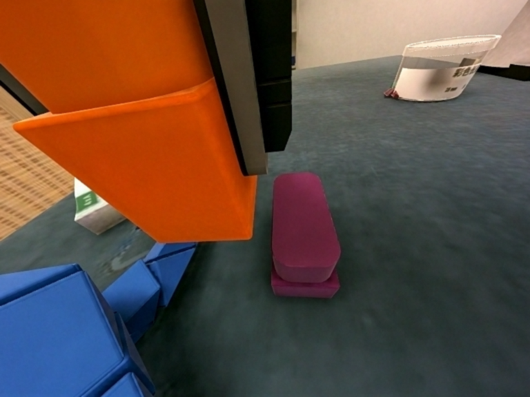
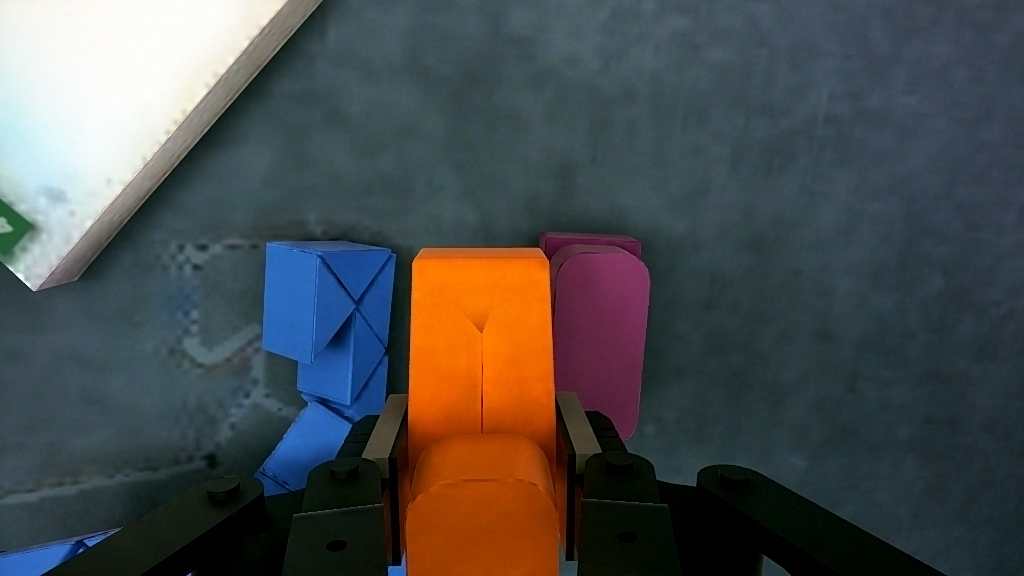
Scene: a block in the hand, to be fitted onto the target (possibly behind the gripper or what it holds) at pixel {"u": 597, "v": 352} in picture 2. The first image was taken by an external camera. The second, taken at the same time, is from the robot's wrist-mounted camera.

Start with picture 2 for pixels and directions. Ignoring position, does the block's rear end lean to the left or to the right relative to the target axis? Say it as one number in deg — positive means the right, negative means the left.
-0.8

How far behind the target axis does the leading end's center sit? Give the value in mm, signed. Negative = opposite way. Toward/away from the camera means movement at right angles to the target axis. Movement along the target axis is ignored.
-13.6

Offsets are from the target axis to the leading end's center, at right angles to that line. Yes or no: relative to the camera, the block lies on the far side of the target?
No

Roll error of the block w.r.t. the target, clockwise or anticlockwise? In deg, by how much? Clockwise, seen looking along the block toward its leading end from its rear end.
anticlockwise, 3.1 degrees

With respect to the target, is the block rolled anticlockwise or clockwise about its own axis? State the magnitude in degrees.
anticlockwise, 3.1 degrees
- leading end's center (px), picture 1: [223, 179]
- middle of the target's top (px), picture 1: [299, 207]
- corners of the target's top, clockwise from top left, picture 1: [273, 173], [318, 171], [347, 268], [269, 266]
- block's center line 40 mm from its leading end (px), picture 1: [176, 64]
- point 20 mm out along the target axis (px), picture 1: [301, 176]
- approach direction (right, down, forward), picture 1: [0.12, 0.70, 0.70]
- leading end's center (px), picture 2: [482, 367]
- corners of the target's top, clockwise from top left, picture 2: [556, 250], [654, 254], [636, 448], [543, 446]
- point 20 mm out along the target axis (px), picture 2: [611, 374]
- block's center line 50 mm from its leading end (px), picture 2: [481, 452]
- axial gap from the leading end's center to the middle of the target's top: 20.3 mm
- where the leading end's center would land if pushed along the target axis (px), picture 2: [482, 346]
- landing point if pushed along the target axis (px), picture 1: [235, 208]

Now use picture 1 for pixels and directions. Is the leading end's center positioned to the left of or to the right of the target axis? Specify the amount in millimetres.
left, 33.9 mm

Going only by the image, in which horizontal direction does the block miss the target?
Leftward
